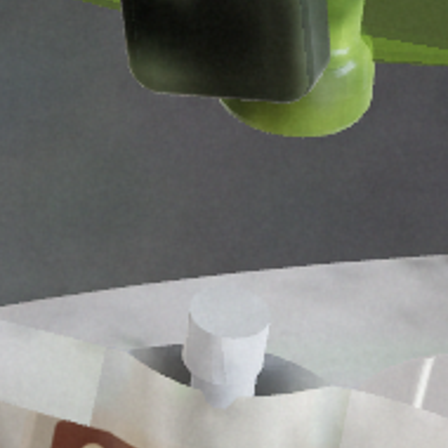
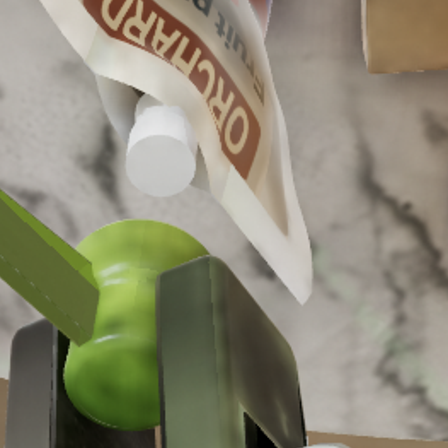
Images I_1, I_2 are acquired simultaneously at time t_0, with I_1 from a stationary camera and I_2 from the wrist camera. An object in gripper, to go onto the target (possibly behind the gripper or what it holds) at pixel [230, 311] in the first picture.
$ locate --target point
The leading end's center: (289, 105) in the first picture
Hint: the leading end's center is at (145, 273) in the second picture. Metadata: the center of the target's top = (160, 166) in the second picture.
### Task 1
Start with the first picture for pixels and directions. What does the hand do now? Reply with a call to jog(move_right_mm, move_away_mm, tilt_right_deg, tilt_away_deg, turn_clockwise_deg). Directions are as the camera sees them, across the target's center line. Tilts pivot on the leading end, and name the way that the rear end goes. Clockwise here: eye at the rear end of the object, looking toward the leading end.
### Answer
jog(-2.9, 2.5, 1, -3, 0)
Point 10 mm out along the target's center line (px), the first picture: (240, 247)
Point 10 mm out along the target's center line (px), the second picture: (156, 201)
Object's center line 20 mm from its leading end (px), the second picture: (128, 385)
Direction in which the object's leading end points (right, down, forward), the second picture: [0.02, -0.54, 0.84]
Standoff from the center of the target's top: 33.8 mm
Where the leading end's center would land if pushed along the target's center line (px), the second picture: (158, 141)
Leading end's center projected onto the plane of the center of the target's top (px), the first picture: (252, 329)
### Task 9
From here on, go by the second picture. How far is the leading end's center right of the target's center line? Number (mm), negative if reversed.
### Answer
-0.5
